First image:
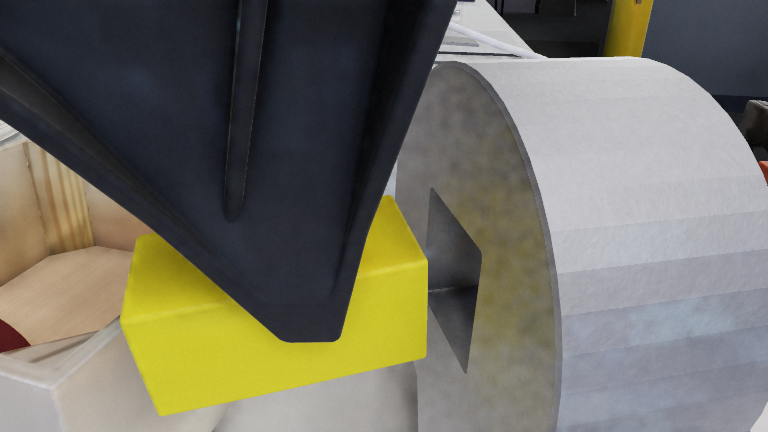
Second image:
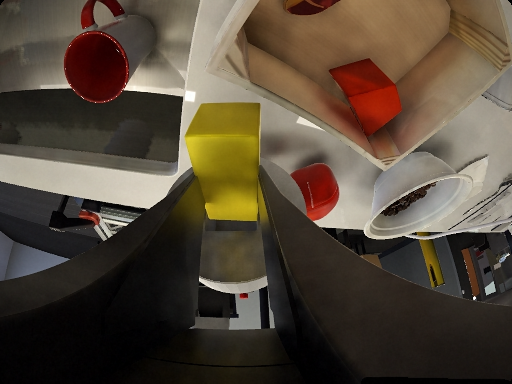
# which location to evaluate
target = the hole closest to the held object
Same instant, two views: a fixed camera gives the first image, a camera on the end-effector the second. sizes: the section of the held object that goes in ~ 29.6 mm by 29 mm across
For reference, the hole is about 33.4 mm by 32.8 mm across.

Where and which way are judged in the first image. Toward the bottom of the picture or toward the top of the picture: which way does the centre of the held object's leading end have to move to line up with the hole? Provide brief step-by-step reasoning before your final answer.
Leading end at [409, 273], hole at [447, 276]
Gap along the axis ≈ 8.4 mm
Pushed straight in, it lands at [443, 270]
Its miss has a component of 6.6 px toward the top of the picture
Scale that way ≈ 4.2 px/mm
Offset = 6.6 / 4.2 = 1.6 mm
Final answer: Down

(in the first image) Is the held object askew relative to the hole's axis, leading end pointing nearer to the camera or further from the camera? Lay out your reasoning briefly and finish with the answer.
If it were straight, the held object would be seen about 75° from end-on
It's seen about 77° from end-on
Its tail end leans 77 - 75 = 2° further from the camera, so its leading end points nearer to the camera
Final answer: Nearer

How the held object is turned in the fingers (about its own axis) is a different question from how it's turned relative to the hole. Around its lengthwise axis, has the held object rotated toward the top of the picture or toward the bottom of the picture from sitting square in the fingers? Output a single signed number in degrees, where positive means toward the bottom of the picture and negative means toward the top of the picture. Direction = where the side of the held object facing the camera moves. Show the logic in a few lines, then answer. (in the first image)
Across its leading end, its midline runs from [409, 223] to [410, 318]
Square in the fingers, that would run from [407, 220] to [411, 322]
So it's rolled about 5° toward the bottom of the picture
Final answer: 5

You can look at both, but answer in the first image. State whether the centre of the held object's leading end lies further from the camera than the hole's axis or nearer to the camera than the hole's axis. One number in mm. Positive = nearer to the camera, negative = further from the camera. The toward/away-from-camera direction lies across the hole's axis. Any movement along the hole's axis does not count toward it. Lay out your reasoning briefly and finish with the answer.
The first image: leading end at [409, 273], hole at [447, 276]
The second image: leading end at [235, 200], hole at [231, 208]
Let g be the gap along the axis, d the offset away from the first image's camera, and s the offset downward in the first image
s ≈ -1.6 mm
In the first image it looks 8.9 mm out along the axis: 0.95 g + 0.32 d = 8.9
In the second image it looks 3.1 mm across the axis (right is positive): 0.91 d - 0.41 s = 3.1
Solving: g = 8.5 mm, d = 2.7 mm
Final answer: -2.7

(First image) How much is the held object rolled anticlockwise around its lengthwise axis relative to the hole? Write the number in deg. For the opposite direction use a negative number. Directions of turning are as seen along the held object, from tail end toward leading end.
-4
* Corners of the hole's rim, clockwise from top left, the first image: [430, 184], [482, 253], [466, 377], [422, 292]
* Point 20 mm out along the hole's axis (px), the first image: [365, 285]
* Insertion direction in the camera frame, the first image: [0.97, -0.08, 0.23]
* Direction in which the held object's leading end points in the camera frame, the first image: [0.97, -0.16, 0.20]
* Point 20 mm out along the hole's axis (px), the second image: [228, 190]
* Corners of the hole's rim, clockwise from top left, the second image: [208, 188], [256, 187], [258, 230], [204, 231]
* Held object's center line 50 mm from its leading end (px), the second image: [226, 135]
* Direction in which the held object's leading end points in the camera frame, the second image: [0.01, 0.62, 0.78]
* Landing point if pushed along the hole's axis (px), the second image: [236, 207]
